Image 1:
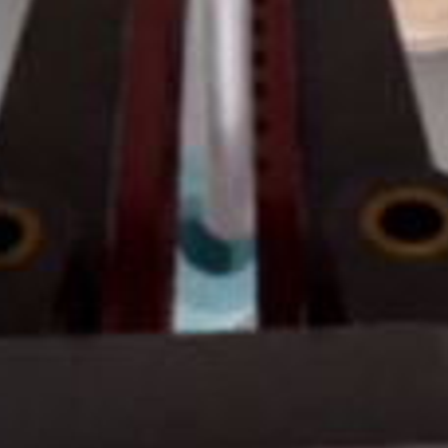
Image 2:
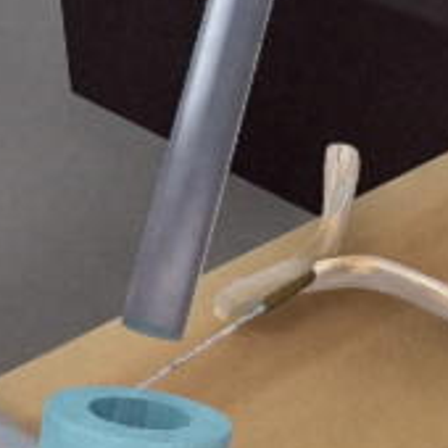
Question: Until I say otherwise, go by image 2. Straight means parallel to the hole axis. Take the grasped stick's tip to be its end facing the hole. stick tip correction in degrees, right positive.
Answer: 7

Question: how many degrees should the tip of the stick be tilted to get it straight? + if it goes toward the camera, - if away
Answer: -23°

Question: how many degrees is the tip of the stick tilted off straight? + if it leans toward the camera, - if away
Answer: +23°
